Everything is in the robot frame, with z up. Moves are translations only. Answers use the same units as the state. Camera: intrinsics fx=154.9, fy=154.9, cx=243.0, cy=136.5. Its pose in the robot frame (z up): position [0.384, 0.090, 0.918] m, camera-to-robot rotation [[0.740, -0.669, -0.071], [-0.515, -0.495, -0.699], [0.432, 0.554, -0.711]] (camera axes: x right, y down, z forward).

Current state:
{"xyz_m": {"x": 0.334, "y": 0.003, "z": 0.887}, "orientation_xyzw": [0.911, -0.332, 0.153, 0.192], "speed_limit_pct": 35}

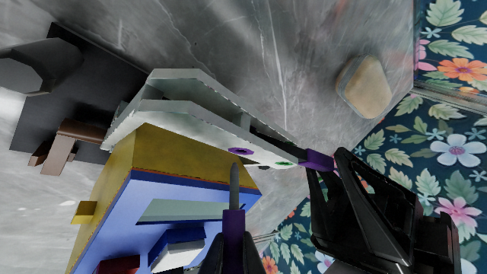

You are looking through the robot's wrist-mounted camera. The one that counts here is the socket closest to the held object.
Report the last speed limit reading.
35%

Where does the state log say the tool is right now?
{"x": 0.334, "y": 0.003, "z": 0.887}
